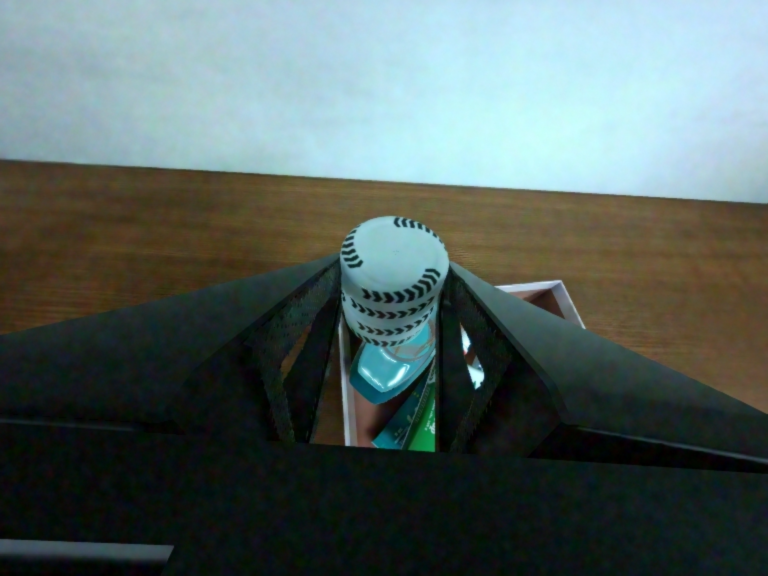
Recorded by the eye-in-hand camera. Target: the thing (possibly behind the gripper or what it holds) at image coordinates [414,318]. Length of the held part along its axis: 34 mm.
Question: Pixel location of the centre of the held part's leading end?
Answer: [385, 308]

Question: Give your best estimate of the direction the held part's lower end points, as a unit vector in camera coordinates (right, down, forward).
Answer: [-0.07, 0.54, 0.84]

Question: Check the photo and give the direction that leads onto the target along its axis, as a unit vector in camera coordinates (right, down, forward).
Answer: [-0.04, 0.41, 0.91]

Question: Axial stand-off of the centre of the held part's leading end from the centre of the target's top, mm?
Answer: 10.6 mm

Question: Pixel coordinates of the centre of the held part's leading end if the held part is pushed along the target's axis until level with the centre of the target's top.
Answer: [384, 316]

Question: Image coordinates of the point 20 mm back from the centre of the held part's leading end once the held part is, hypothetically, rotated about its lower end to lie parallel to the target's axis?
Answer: [389, 287]

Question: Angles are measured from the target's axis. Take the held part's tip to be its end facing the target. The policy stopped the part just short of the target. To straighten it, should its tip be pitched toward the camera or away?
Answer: Its tip should be pitched away from the camera.

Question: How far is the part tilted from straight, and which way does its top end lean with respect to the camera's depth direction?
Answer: 9 degrees, top end away from the camera
